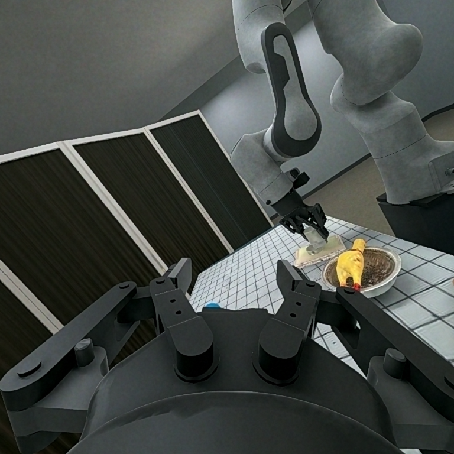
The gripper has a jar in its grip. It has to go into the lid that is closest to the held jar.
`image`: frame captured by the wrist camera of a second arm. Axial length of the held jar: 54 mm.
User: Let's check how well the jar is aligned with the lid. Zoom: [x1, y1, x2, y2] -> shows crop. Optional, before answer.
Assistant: [270, 200, 370, 300]
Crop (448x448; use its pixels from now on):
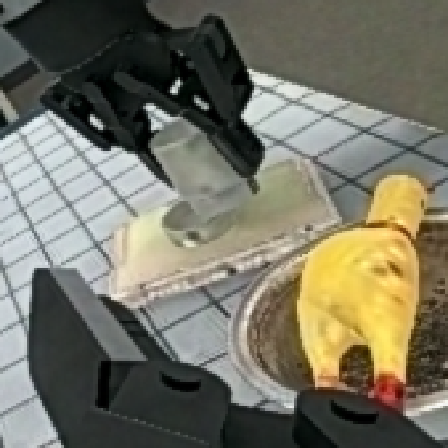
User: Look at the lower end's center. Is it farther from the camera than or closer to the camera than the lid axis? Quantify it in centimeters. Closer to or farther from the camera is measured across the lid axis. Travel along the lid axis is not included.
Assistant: Unclear from this view: probably between 2.7 cm closer and 1.1 cm closer. A closer look or another angle would help.
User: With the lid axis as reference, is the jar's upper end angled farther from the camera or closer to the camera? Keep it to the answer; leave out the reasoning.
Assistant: Farther
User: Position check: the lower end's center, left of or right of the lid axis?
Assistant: Right
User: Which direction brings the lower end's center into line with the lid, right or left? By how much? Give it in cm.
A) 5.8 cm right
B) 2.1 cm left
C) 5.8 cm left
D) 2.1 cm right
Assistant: B
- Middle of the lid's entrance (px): [194, 210]
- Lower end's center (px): [226, 197]
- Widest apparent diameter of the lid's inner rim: 67 px
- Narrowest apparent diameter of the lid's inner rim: 30 px
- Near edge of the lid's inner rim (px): [201, 224]
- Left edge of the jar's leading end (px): [195, 212]
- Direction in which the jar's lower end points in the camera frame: [0.54, 0.84, 0.05]
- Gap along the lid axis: 0.7 cm
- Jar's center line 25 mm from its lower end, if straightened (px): [207, 166]
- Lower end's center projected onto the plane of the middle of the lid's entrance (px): [232, 206]
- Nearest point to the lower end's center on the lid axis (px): [188, 202]
